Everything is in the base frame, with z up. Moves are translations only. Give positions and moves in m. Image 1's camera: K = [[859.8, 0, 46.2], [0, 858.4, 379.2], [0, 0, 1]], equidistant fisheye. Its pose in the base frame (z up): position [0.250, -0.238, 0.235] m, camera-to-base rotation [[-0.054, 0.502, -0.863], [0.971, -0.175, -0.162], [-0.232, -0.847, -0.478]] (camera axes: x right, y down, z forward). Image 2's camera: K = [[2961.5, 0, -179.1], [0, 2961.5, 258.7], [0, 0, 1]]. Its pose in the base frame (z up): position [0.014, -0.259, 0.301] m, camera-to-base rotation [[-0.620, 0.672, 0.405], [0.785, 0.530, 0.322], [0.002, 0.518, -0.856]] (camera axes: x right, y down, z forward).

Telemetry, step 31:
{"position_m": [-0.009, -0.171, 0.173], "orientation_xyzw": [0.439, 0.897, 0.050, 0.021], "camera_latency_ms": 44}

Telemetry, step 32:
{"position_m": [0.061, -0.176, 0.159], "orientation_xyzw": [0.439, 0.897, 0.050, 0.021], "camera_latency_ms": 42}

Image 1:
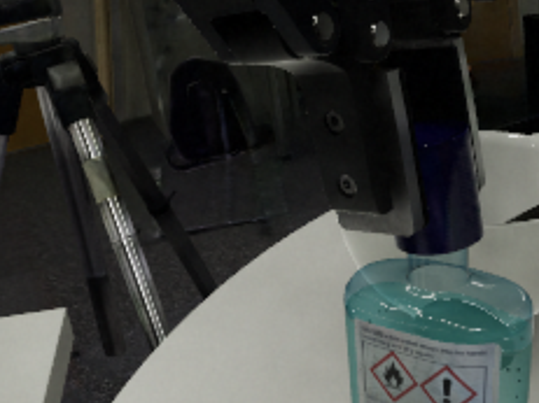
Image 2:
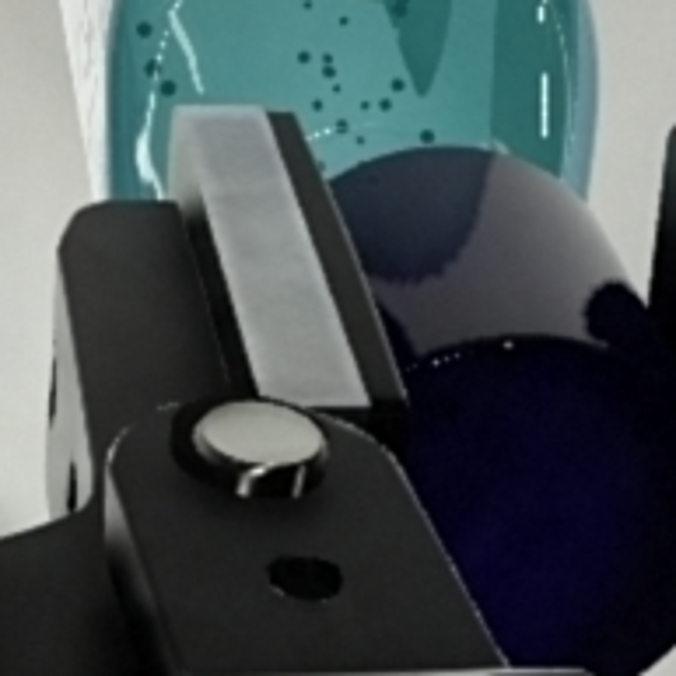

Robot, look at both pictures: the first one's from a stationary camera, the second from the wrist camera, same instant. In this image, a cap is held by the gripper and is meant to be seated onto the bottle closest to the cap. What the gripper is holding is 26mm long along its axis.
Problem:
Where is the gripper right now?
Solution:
[0.061, -0.176, 0.159]
